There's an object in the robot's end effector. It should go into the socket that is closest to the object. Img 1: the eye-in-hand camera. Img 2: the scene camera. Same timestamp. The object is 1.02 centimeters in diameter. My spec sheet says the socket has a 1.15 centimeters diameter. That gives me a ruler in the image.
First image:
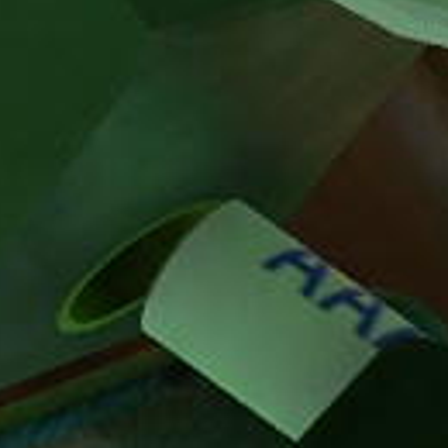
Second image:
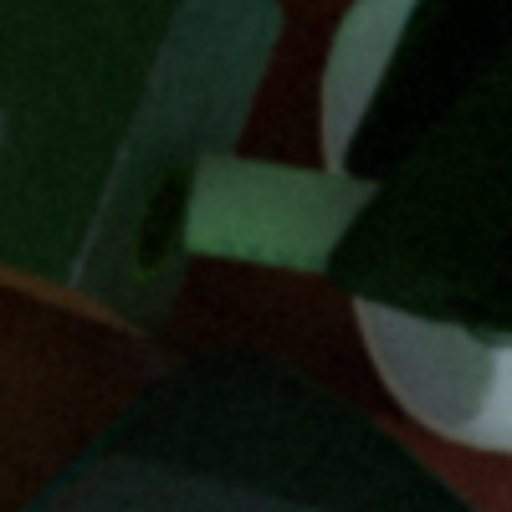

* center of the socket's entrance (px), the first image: [143, 266]
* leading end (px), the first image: [186, 261]
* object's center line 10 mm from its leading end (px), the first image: [311, 351]
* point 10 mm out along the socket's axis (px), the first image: [235, 386]
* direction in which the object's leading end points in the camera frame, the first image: [-0.81, -0.58, 0.11]
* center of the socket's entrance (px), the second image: [161, 222]
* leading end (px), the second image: [190, 200]
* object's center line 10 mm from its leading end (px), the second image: [284, 216]
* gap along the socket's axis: 2.0 mm
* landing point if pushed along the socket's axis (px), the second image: [172, 194]
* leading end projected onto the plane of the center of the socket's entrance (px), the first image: [167, 237]

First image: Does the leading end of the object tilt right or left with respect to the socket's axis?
left

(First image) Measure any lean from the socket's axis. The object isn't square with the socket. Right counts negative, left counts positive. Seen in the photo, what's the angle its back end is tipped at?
-16°

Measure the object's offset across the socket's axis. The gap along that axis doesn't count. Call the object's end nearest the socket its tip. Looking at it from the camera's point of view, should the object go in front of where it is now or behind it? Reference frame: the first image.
behind

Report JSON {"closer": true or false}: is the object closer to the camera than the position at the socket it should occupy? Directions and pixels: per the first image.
{"closer": true}

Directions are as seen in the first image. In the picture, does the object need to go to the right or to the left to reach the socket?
It needs to go to the left.

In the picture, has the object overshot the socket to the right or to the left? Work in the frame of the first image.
It has overshot to the right.
